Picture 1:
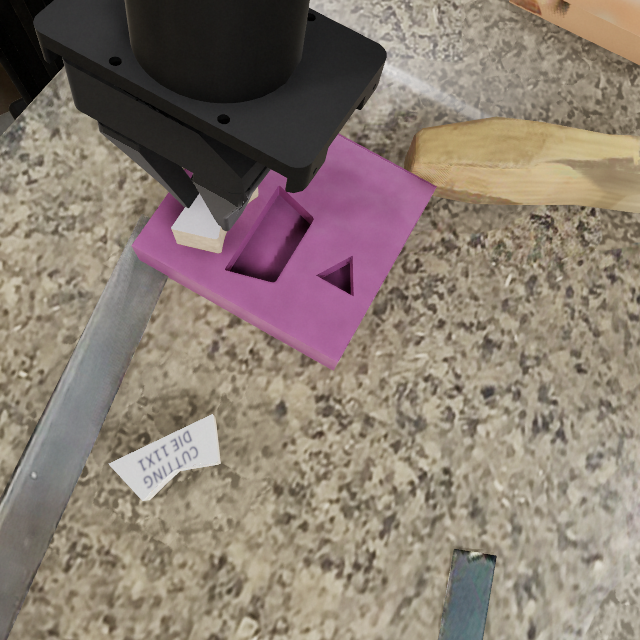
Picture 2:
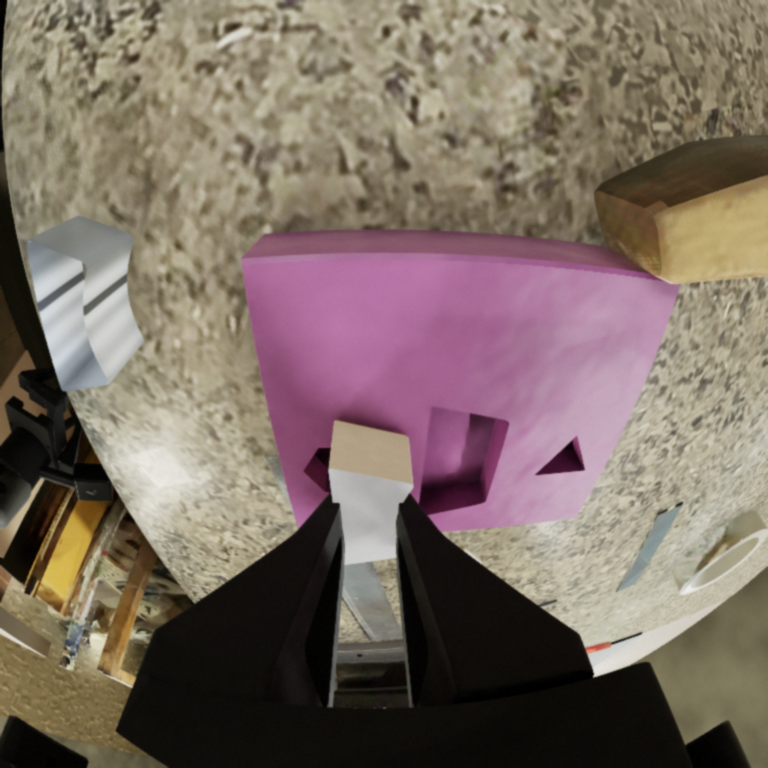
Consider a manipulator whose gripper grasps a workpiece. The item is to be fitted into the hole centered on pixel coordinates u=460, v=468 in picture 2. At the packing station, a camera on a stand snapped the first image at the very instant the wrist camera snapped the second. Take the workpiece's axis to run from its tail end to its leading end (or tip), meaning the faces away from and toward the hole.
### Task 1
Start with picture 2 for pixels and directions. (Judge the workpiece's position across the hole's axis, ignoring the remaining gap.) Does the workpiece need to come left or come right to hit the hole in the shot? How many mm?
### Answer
Right, 27.9 mm
